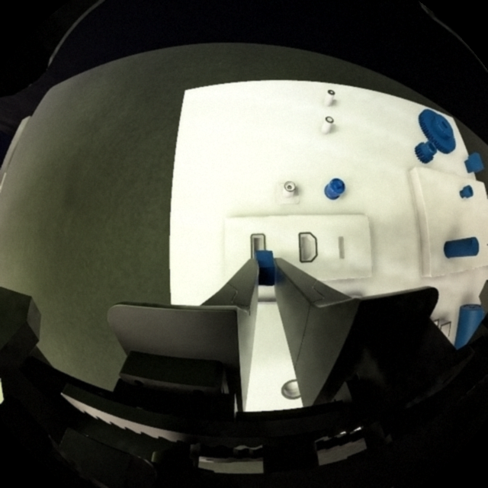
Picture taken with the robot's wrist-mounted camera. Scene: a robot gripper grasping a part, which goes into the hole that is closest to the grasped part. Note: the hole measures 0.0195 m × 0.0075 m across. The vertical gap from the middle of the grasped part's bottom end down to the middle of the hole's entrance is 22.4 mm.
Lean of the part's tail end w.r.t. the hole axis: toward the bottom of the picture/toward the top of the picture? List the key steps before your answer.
Leading end at [262, 264]
20 mm back along its center line: [265, 273]
If it were straight, that would be at [262, 264]
The difference has a component of 8.7 px toward the bottom of the picture
At about 1.9 px/mm, that's 8.7 / 1.9 = 4.6 mm
Its tail end leans asin(4.6 / 20) = 13° that way, so its leading end points toward the top of the picture
Final answer: Down

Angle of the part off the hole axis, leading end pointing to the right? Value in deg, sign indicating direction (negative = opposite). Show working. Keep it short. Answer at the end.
Leading end at [262, 264]
20 mm back along its center line: [265, 273]
If it were straight, that would be at [262, 264]
The difference has a component of 2.9 px to the right
At about 1.9 px/mm, that's 2.9 / 1.9 = 1.5 mm
Its tail end leans asin(1.5 / 20) = 4° that way, so its leading end points to the left
Final answer: -4

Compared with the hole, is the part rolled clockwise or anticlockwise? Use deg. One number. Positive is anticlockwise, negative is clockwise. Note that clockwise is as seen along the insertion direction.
-1

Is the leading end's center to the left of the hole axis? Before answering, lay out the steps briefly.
Leading end at [262, 264], hole at [258, 249]
Gap along the axis ≈ 22.4 mm
Pushed straight in, it lands at [262, 264]
Its miss has a component of 4.3 px to the right
Scale that way ≈ 1.37 px/mm
Offset = 4.3 / 1.37 = 3.1 mm
Final answer: No

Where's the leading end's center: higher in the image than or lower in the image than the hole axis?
Lower

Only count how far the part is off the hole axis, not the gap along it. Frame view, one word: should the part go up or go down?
up
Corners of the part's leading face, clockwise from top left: [257, 250], [267, 250], [267, 278], [257, 278]
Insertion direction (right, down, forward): [0.09, 0.09, 0.99]
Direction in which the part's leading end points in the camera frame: [0.02, -0.14, 0.99]
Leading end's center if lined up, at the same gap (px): [257, 246]
